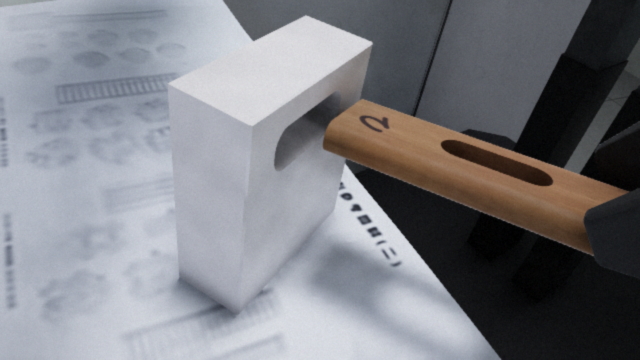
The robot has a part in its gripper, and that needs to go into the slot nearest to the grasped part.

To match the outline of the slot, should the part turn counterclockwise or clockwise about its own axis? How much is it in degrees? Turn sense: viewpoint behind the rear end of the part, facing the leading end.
counterclockwise, 8.2°
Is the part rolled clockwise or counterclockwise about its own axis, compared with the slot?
clockwise
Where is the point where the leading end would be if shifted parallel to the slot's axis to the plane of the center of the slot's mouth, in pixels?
(332, 117)
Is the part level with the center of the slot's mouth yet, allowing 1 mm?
no
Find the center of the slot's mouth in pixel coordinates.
(309, 129)
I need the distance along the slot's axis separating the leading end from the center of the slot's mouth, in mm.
4.4 mm
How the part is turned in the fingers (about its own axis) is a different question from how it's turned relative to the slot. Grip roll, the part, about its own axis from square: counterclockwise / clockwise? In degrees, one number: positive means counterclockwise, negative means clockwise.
-9.3
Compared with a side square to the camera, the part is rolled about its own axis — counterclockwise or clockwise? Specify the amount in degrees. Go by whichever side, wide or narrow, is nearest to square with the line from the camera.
counterclockwise, 25.8°
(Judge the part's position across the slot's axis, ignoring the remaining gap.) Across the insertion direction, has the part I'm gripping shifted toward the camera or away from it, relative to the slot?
It has shifted away from the camera.
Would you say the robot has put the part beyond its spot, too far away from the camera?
Yes
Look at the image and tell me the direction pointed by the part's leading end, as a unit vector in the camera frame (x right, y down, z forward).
[-0.88, -0.37, 0.31]
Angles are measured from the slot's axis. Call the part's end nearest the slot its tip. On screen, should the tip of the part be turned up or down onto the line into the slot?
up
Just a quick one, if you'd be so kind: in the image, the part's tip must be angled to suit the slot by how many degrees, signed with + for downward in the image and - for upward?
-4.7°
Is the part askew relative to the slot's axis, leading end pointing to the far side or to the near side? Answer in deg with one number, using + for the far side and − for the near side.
-0.8
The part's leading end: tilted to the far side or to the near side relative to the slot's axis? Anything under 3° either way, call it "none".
none
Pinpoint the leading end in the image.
(344, 123)
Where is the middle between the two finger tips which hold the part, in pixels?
(595, 201)
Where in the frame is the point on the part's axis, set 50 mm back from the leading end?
(509, 184)
